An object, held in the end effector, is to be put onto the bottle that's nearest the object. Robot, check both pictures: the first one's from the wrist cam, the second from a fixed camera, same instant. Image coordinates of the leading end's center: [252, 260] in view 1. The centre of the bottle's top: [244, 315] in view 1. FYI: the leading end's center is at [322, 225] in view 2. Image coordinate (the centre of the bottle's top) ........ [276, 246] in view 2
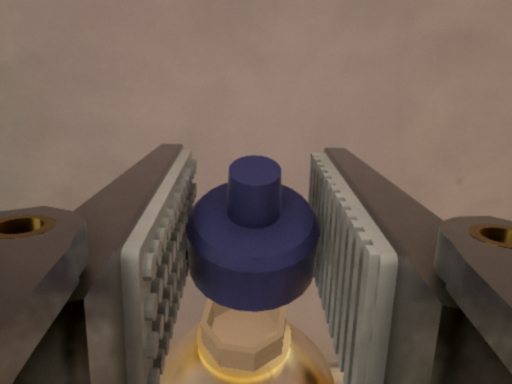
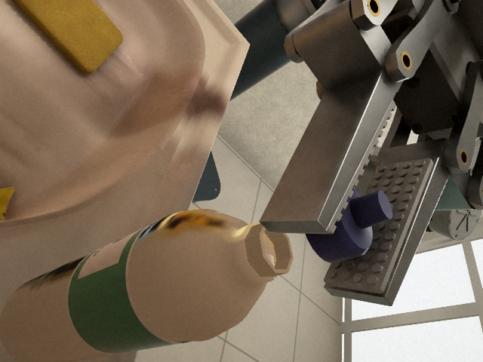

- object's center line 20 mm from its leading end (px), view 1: [254, 179]
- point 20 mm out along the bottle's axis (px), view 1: [244, 252]
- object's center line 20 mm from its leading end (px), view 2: [379, 206]
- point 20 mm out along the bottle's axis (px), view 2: [325, 231]
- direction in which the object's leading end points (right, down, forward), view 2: [-0.73, 0.35, 0.59]
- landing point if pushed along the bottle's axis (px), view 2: [275, 240]
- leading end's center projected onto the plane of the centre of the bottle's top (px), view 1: [251, 322]
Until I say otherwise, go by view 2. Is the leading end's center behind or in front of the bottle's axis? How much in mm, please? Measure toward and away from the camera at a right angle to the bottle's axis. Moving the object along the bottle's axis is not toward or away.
behind, 0.3 mm
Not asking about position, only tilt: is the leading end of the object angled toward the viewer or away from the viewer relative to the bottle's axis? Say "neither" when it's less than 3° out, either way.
neither
